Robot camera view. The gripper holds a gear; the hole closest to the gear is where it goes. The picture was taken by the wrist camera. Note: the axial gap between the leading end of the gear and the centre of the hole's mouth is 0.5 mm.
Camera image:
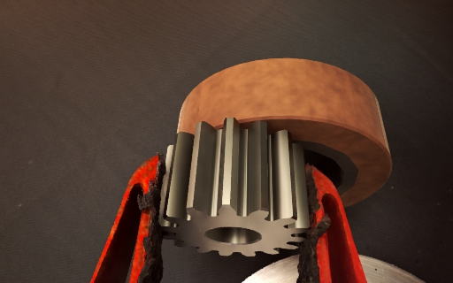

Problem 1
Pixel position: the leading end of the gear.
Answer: (235, 157)

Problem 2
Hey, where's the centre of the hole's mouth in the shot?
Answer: (277, 180)

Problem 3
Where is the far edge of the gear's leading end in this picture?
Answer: (238, 186)

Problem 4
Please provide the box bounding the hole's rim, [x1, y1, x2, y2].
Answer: [214, 147, 343, 204]

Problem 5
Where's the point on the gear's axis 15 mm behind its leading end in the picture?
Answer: (234, 201)

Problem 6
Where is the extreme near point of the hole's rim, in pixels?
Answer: (281, 147)

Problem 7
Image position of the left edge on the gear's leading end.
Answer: (169, 157)

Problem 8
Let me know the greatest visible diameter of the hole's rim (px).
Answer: 129

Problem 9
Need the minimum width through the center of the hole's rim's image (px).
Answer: 58

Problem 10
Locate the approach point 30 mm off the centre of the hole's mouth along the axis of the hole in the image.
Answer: (279, 269)

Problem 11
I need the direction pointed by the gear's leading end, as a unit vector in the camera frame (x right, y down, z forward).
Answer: [0.04, -0.84, 0.54]

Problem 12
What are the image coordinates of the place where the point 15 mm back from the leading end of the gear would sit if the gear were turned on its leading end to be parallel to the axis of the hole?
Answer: (233, 201)

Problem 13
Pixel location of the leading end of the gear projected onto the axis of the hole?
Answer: (277, 181)

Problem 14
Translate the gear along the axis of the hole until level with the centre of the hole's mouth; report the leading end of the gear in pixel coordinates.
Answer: (235, 155)

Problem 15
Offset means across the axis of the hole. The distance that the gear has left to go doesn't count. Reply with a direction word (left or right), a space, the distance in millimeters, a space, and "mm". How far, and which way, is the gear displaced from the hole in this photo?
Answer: left 13.9 mm

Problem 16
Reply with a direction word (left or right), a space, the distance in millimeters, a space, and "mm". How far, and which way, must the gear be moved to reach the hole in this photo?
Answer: right 13.9 mm

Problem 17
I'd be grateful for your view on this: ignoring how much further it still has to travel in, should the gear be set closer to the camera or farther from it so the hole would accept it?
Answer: farther

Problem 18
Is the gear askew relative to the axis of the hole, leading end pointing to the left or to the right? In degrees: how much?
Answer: 1 degree left

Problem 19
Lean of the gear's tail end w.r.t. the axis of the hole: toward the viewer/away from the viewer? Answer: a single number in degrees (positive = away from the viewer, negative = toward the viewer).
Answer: 0
